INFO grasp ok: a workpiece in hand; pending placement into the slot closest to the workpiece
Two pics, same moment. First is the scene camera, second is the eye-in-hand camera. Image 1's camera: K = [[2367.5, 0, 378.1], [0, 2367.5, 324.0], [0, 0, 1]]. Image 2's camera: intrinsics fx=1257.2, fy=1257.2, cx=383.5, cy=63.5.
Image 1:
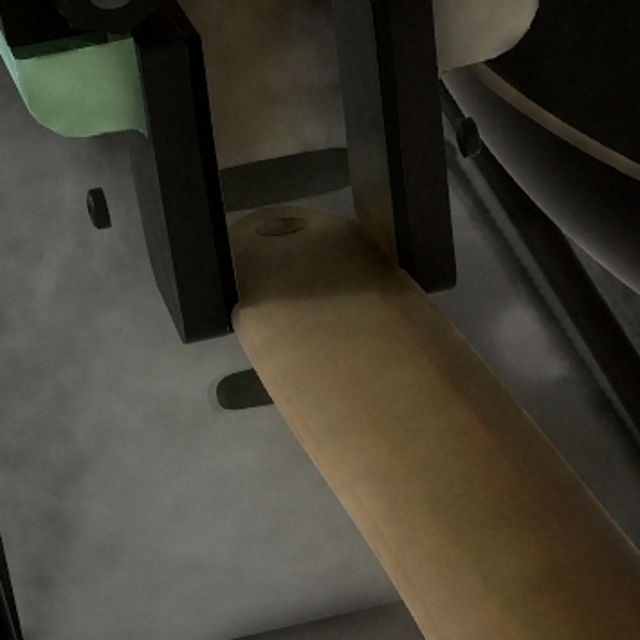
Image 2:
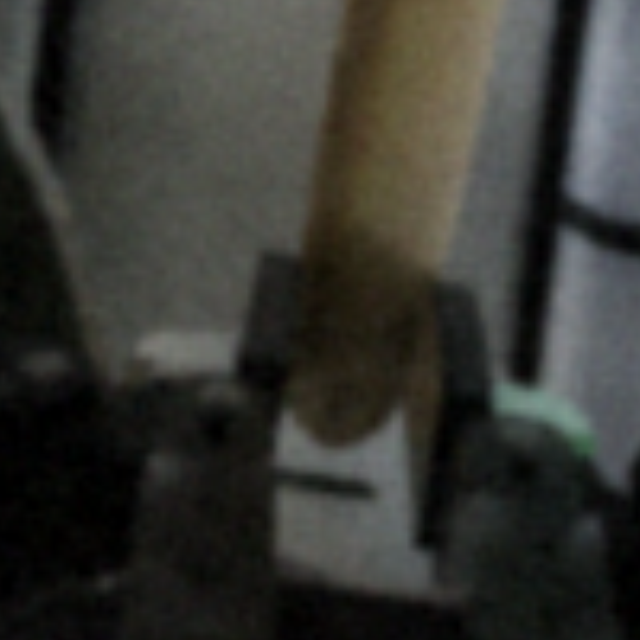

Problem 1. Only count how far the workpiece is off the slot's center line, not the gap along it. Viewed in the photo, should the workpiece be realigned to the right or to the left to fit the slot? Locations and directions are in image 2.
Left

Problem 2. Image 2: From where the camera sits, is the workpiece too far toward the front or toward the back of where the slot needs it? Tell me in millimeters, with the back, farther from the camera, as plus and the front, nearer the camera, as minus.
+2.0 mm

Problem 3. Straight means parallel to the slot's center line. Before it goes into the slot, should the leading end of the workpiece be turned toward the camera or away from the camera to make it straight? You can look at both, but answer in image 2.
toward
